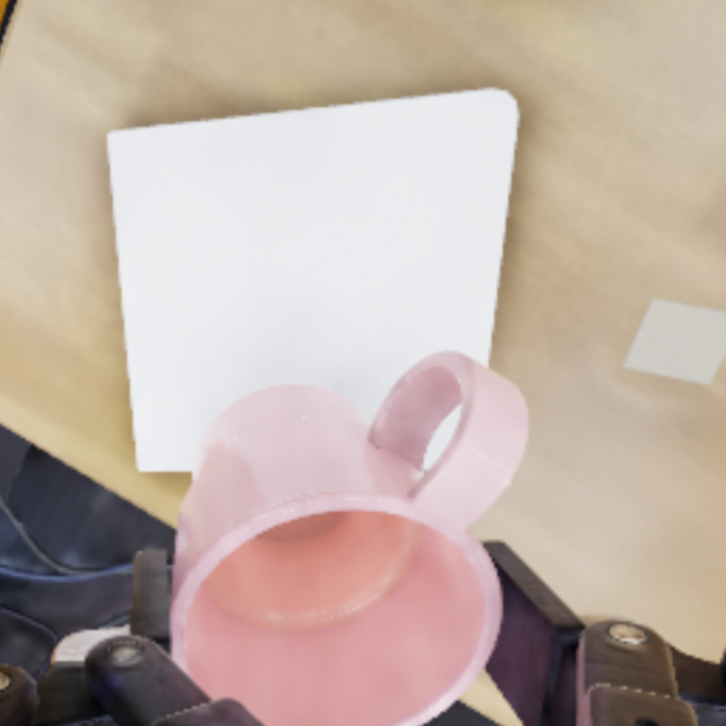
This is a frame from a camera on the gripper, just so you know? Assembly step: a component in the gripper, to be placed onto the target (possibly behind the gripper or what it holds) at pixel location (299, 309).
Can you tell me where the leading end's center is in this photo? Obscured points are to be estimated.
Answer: [285, 469]

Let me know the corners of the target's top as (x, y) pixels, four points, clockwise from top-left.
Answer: [97, 124], [522, 86], [481, 476], [137, 471]

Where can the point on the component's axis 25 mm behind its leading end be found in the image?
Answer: [300, 522]

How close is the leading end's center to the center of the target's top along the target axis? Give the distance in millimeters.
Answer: Hard to tell from nearly end-on: probably 13 to 37 mm. A look from the side would help.

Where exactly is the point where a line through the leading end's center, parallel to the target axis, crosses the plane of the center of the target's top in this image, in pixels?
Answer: [296, 431]

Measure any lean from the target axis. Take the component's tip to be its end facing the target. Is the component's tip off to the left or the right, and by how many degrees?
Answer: The left, 15.1°

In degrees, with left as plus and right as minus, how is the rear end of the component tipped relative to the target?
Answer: -15.1°

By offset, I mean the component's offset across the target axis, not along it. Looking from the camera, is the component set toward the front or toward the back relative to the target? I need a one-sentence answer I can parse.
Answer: It is set toward the back.

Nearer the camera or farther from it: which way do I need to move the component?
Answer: Nearer the camera.

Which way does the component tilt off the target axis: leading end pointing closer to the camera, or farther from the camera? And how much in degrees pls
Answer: 1.3° closer
